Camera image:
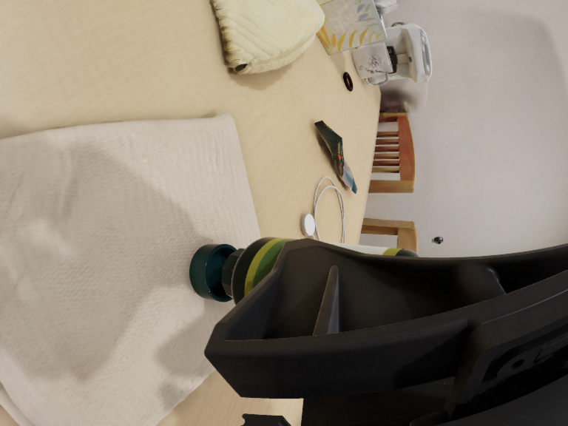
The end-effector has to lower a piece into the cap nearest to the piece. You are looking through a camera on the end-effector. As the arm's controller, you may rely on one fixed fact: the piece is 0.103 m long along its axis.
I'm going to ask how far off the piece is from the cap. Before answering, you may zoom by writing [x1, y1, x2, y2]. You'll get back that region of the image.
[190, 230, 290, 330]
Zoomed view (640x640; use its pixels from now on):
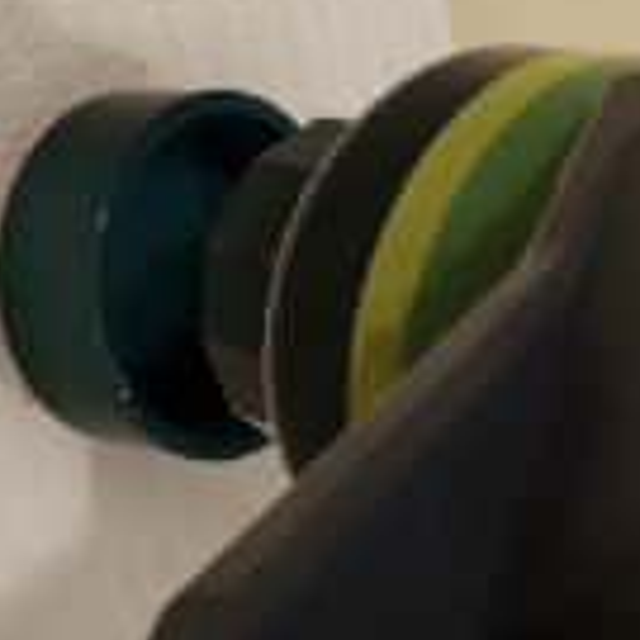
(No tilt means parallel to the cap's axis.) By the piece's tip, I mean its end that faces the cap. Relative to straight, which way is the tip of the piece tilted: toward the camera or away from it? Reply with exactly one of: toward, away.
away
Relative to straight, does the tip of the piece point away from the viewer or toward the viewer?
away
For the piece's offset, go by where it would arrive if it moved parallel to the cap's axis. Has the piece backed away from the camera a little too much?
No
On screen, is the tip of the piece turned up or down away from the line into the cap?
up
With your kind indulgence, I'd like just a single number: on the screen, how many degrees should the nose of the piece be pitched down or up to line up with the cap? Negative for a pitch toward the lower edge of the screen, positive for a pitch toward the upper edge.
-7°
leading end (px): (336, 283)
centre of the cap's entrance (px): (231, 277)
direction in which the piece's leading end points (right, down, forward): [-0.76, -0.02, 0.65]
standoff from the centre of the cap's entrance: 16 mm
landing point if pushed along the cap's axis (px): (216, 273)
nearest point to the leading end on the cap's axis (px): (351, 287)
